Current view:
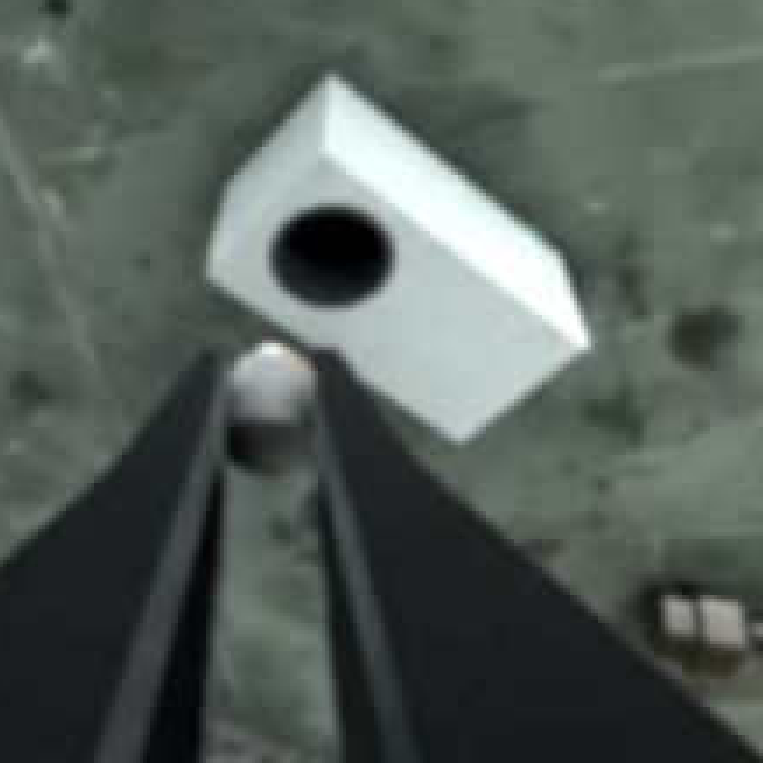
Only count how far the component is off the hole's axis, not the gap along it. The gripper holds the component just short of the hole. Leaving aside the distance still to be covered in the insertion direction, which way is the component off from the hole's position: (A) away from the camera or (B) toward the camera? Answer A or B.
A
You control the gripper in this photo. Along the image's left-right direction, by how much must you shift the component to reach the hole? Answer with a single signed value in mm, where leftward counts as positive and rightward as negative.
-7.0 mm
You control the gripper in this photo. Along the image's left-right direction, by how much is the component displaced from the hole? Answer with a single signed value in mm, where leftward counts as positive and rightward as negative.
+7.0 mm
